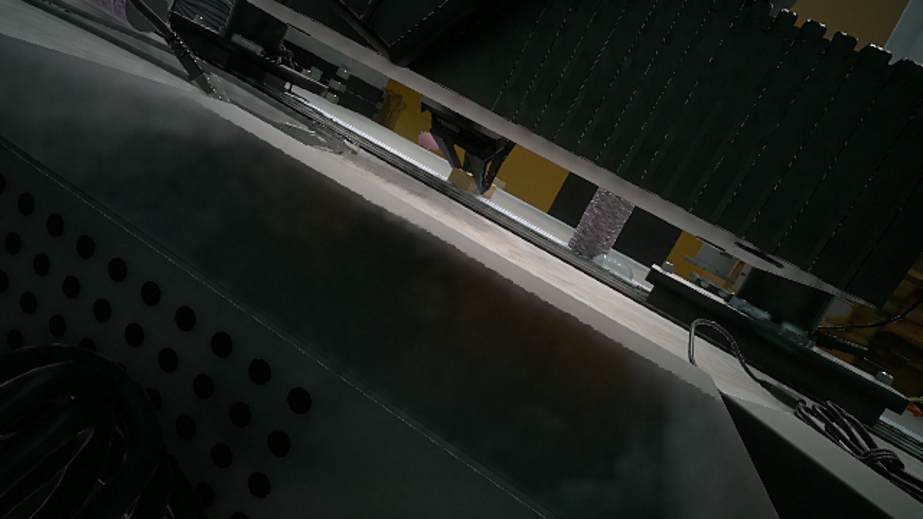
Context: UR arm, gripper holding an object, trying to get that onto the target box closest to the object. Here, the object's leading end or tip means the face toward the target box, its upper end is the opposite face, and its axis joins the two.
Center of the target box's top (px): (351,218)
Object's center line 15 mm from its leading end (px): (488,37)
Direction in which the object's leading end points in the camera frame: [-0.46, 0.87, 0.20]
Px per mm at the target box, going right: 5.4
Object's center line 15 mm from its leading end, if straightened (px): (487,36)
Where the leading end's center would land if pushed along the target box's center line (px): (395,227)
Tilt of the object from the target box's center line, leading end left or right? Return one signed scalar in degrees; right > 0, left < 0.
-0.6
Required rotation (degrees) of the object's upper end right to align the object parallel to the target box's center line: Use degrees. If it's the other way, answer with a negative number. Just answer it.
-0.6
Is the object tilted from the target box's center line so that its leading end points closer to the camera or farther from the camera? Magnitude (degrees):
0.5 degrees farther
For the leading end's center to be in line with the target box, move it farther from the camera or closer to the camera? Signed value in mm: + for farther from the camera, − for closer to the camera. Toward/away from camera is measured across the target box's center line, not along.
-10.5
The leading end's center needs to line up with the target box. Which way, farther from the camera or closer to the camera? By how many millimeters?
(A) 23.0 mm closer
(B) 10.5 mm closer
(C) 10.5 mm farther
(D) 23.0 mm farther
B
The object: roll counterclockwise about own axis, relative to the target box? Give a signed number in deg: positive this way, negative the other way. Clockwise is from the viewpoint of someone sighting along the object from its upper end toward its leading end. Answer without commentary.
1.0
